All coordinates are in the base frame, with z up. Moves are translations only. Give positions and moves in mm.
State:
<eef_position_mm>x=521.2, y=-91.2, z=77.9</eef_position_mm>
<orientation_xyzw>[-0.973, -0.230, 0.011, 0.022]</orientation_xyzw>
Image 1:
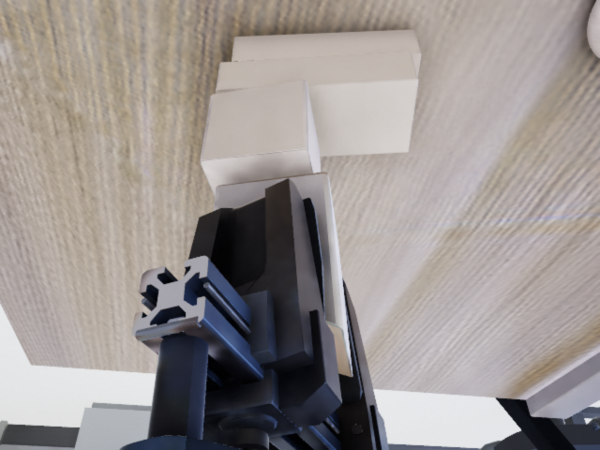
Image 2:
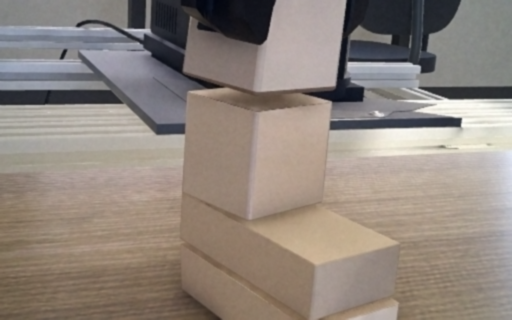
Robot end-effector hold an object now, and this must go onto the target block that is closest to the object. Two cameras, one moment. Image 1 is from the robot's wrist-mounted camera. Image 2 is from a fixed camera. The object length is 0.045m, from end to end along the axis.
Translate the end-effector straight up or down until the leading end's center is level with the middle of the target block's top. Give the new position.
x=521.2, y=-91.2, z=73.1
